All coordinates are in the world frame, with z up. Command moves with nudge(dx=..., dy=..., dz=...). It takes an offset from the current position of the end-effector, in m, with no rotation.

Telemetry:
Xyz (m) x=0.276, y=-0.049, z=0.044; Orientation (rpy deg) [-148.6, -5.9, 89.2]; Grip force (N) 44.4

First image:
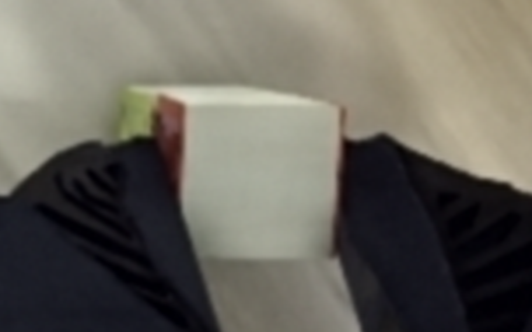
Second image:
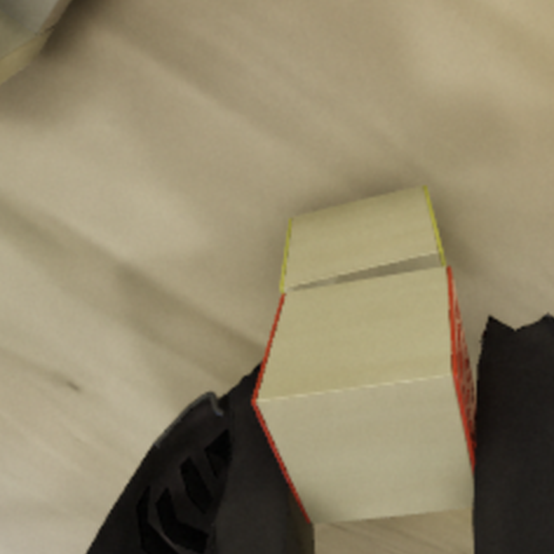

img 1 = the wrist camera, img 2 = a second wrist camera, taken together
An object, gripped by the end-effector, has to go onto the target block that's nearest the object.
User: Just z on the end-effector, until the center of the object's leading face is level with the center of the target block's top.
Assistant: nudge(dx=0.000, dy=0.000, dz=-0.004)

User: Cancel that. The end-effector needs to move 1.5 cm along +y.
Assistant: nudge(dx=0.000, dy=0.015, dz=0.000)
